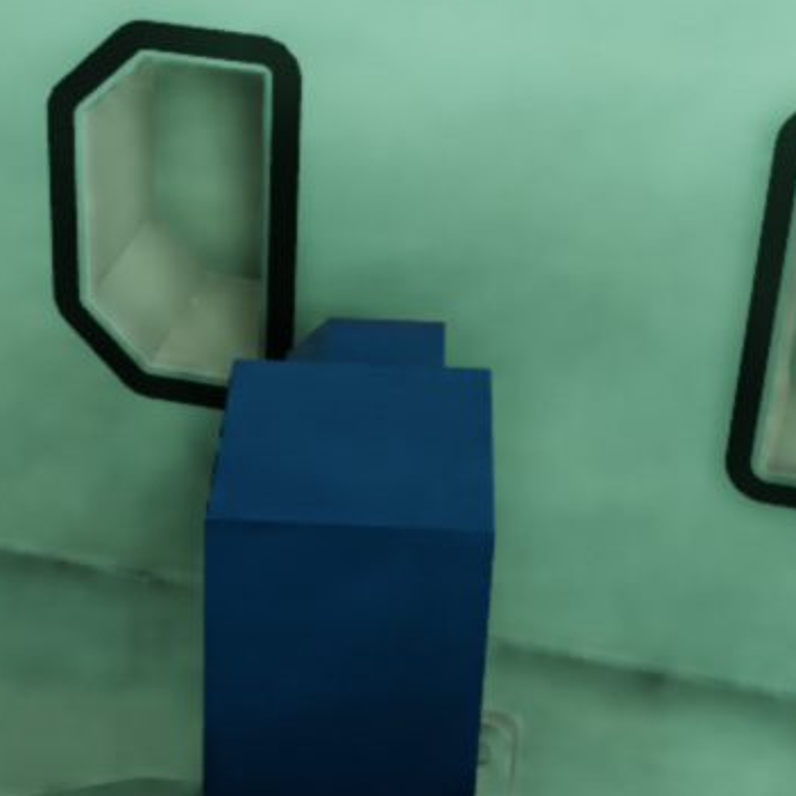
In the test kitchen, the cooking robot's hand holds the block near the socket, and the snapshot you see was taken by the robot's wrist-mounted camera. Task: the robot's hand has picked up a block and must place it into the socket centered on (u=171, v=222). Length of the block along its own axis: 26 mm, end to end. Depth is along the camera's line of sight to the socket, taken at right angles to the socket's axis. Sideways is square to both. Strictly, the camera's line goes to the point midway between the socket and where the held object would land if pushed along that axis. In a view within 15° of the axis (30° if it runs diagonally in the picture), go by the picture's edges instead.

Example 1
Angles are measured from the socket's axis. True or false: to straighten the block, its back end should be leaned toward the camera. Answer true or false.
false

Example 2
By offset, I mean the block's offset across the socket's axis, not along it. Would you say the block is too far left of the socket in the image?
No

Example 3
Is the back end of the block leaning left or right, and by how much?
Right, 9.1°
